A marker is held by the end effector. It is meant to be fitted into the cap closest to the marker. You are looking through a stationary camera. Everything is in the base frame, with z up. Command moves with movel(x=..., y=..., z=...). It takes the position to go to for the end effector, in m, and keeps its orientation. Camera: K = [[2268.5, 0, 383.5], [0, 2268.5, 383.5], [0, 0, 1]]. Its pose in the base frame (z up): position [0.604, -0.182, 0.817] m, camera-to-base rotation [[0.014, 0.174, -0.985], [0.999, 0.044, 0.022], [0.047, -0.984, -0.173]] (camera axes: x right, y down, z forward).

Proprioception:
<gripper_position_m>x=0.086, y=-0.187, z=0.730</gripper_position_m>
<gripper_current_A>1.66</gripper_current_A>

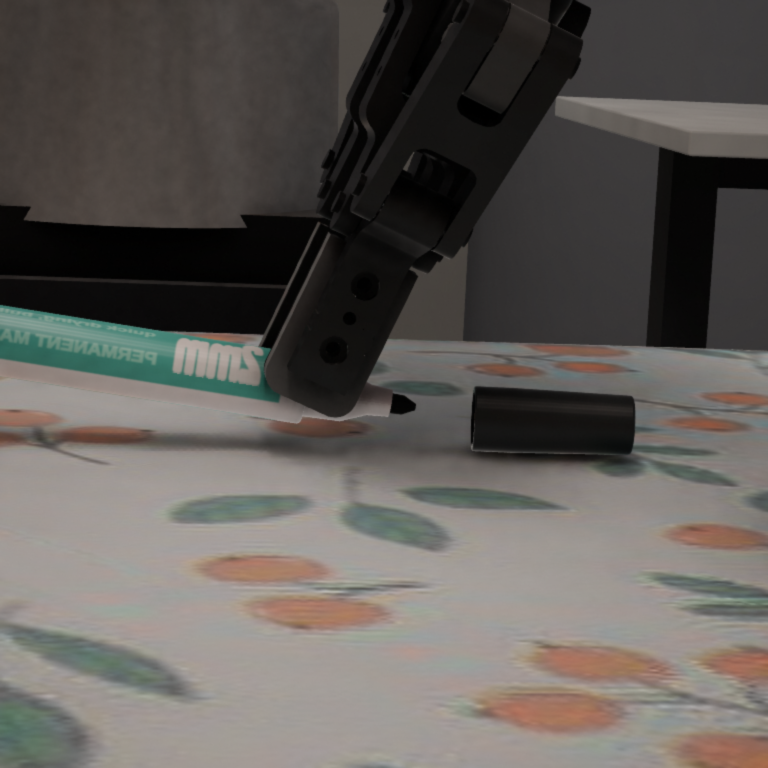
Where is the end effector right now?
x=0.086, y=-0.187, z=0.730

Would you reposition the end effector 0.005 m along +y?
movel(x=0.086, y=-0.182, z=0.730)
